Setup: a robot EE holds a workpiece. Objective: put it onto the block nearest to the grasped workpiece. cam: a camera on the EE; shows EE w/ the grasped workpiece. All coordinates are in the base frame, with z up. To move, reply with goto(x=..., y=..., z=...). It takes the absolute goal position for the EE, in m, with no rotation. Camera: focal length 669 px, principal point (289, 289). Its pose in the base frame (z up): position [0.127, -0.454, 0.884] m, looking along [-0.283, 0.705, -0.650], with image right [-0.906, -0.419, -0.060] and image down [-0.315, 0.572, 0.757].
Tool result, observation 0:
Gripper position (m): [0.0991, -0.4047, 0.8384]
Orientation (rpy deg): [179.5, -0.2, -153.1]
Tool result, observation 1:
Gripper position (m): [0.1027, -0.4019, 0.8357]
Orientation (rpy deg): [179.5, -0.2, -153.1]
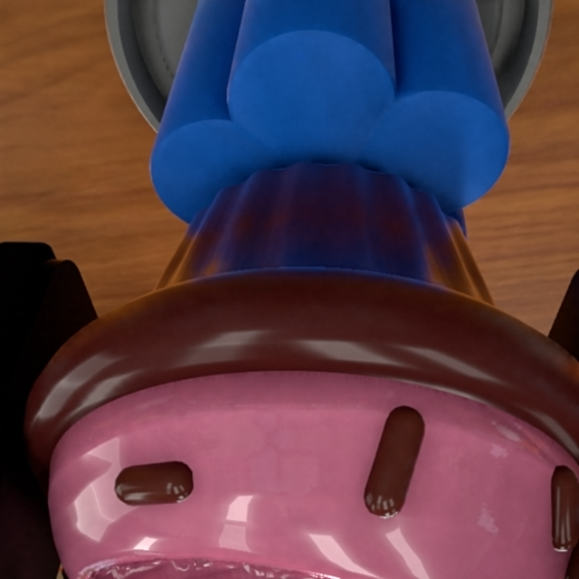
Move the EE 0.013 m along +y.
goto(x=0.1027, y=-0.3889, z=0.8357)
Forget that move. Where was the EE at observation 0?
[0.0991, -0.4047, 0.8384]
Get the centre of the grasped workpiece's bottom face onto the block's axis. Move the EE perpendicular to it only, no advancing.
goto(x=0.1067, y=-0.4104, z=0.8357)
